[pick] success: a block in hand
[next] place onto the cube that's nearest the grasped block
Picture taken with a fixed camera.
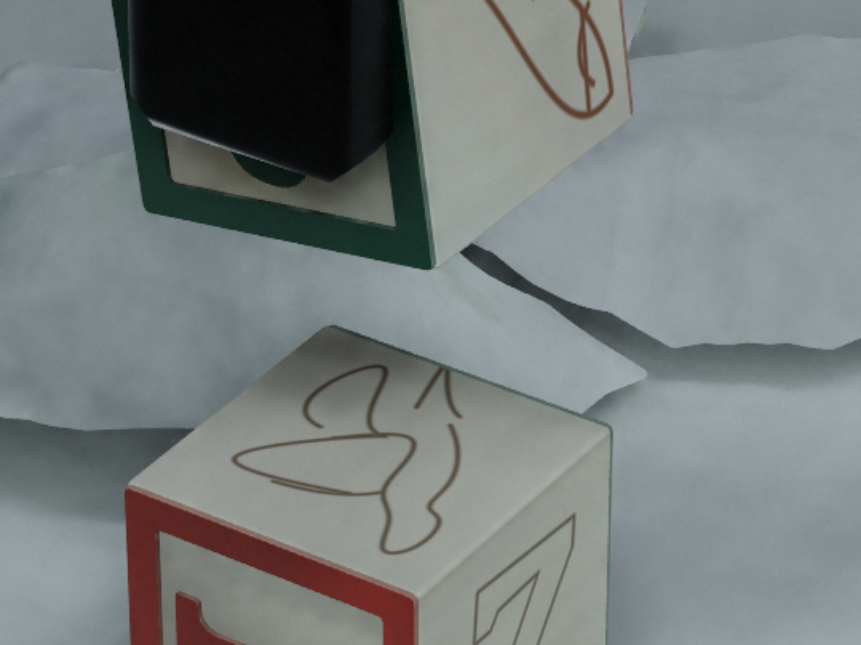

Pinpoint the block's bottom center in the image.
[390, 165]

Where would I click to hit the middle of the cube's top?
[370, 453]

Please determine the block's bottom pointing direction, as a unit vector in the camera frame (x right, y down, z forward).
[0.11, 0.86, 0.49]

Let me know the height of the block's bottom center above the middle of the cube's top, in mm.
22 mm

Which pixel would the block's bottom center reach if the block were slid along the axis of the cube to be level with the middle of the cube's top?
[391, 380]

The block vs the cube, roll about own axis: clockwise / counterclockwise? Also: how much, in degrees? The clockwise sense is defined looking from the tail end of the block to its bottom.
0°

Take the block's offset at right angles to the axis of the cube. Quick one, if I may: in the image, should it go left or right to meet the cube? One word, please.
left

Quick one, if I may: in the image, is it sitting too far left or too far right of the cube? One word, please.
right

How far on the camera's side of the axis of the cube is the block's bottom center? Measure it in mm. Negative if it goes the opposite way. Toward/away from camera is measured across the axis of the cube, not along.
-11

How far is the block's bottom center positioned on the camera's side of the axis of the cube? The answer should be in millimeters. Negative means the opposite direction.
-11

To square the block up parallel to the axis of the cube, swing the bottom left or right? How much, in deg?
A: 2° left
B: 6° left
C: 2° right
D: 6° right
B

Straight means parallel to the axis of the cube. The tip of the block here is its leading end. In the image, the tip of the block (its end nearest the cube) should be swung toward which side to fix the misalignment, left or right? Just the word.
left

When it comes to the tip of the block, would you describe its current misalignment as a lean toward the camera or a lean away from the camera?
Toward
